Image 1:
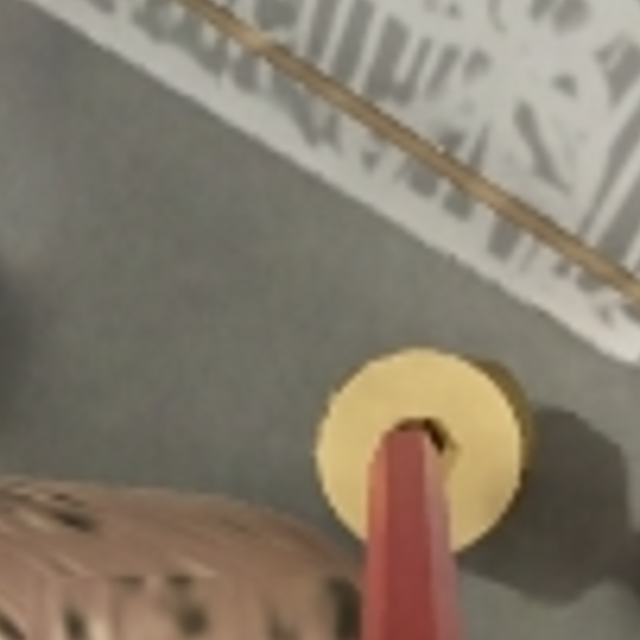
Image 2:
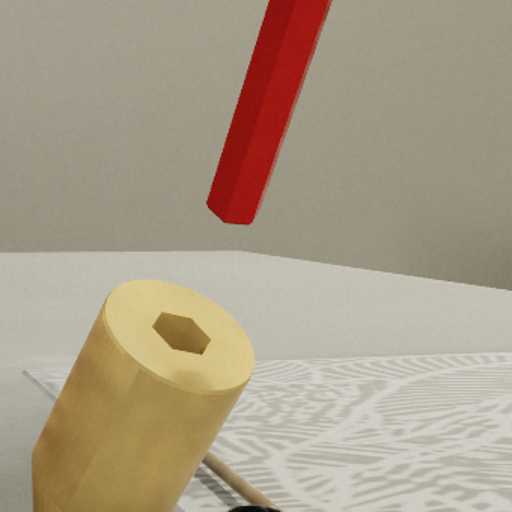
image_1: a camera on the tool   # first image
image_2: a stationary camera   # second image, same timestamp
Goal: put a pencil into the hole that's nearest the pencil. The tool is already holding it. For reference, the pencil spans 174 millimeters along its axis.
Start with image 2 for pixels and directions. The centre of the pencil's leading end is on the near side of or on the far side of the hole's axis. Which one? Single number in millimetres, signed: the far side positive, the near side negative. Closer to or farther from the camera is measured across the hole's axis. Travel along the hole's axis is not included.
2
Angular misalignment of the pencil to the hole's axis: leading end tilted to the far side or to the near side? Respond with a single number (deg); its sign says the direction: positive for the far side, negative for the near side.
7
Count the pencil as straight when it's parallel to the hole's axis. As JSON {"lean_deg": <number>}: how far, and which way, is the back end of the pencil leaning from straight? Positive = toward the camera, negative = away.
{"lean_deg": 7}
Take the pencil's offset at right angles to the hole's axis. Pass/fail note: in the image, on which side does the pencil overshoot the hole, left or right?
Left
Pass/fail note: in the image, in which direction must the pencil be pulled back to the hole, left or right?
Right
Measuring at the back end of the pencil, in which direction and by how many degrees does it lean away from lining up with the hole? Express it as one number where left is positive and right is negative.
+8°
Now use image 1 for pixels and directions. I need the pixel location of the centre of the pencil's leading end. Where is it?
[406, 458]
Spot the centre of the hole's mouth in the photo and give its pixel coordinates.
[420, 454]
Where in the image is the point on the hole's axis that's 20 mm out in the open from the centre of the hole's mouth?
[430, 461]
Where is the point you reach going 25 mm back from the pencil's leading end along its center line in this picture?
[407, 517]
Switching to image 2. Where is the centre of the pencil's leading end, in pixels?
[232, 210]
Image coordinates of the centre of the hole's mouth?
[181, 333]
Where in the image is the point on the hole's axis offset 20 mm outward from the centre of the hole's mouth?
[242, 220]
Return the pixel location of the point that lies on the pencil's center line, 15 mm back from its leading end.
[263, 114]
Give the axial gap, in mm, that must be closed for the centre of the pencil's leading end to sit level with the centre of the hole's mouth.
20 mm
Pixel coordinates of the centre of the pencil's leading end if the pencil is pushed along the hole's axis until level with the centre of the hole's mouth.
[173, 321]
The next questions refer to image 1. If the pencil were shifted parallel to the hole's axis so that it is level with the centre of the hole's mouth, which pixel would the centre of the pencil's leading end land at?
[398, 452]
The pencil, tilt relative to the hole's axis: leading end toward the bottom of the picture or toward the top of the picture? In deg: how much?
10° up
